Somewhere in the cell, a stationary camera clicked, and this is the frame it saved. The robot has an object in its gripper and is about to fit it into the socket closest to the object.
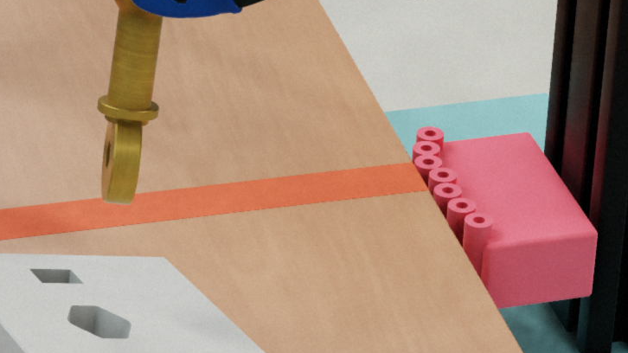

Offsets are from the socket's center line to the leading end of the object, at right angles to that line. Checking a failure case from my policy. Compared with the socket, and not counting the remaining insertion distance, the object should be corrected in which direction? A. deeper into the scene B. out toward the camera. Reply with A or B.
B
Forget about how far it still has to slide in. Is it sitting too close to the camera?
No
